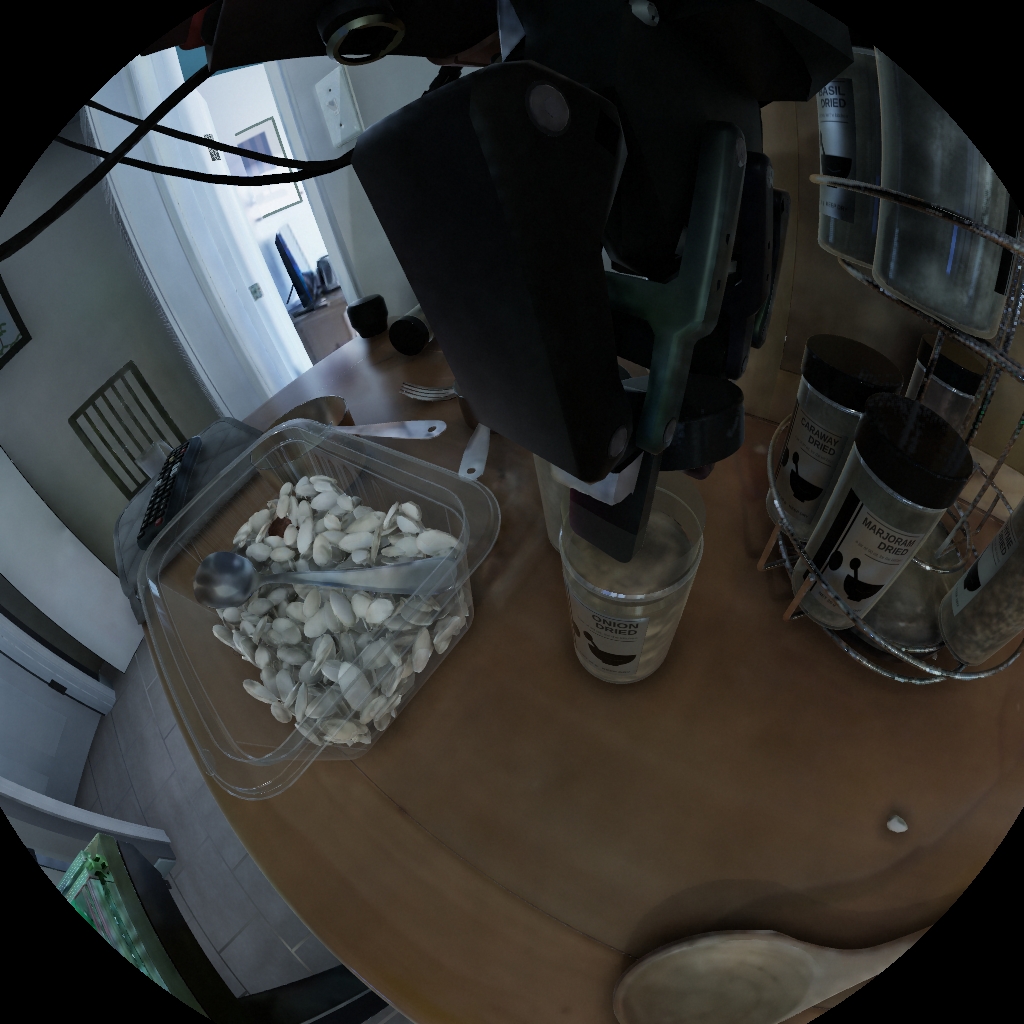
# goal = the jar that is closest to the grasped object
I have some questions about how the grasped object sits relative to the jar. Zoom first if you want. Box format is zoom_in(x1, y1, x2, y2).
zoom_in(480, 300, 830, 650)
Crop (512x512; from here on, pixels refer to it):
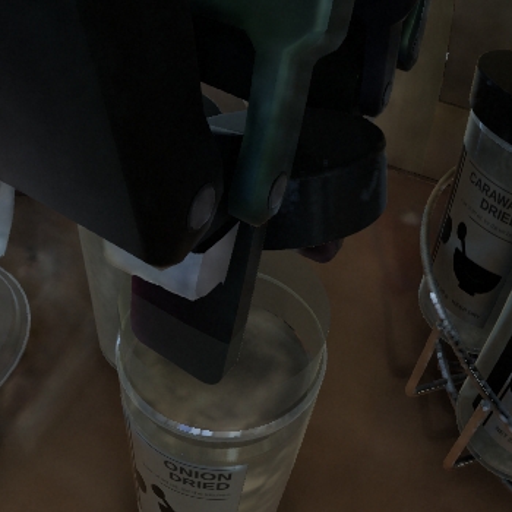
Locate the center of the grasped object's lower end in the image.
(273, 198)
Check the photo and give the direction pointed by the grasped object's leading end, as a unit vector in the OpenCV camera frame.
[0.23, 0.84, 0.49]
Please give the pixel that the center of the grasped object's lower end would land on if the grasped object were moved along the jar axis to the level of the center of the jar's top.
(269, 232)
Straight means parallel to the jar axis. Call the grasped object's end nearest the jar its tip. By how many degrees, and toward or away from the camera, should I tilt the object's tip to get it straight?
15 degrees, away from the camera.
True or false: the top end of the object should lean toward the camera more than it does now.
True
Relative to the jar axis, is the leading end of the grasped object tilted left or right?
Right
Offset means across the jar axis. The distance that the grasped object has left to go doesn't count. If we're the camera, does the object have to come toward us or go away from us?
toward us
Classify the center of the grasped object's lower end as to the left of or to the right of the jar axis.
Right
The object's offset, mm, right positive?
7.6 mm
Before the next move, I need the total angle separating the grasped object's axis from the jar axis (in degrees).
17°
